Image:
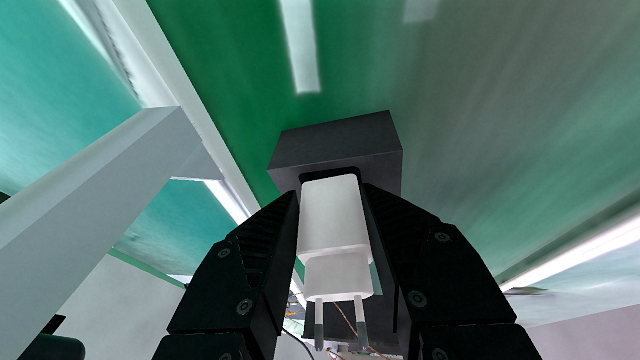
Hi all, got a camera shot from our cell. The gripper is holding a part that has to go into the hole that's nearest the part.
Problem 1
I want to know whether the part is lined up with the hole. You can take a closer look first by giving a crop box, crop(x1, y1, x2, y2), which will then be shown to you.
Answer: crop(150, 100, 410, 360)
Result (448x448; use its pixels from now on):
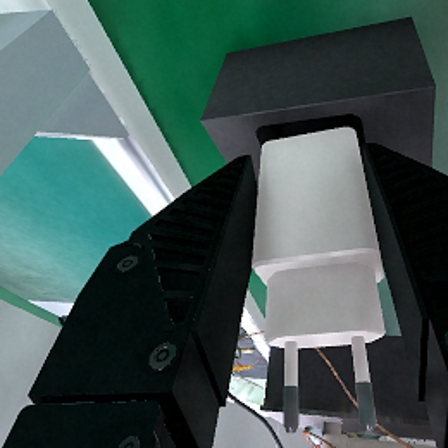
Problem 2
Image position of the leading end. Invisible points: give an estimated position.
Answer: (312, 152)
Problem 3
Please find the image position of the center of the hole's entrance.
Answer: (312, 145)
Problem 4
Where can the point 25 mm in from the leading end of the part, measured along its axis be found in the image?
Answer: (315, 202)
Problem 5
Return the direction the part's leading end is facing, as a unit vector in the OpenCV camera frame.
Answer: [-0.01, -0.71, 0.71]
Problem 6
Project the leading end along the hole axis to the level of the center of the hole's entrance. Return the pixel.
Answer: (312, 145)
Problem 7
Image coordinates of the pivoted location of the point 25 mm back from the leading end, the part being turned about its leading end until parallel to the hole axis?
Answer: (309, 203)
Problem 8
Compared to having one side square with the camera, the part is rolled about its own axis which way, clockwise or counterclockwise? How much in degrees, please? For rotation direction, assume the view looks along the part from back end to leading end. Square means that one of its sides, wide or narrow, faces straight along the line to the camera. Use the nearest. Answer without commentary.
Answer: 10 degrees counterclockwise
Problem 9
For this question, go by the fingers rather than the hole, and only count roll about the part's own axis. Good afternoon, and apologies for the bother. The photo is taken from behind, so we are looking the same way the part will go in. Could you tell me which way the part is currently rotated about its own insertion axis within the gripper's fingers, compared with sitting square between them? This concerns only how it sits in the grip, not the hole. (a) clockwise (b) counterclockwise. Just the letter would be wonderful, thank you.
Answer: b
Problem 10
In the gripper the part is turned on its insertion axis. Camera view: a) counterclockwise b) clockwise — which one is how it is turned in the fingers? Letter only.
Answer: a
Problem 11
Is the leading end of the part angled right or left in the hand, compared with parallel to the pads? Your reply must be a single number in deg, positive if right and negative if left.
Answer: 0
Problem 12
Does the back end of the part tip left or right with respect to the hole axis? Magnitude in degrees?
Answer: 5 degrees right
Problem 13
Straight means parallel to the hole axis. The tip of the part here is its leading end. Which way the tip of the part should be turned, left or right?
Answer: It should be turned to the right.
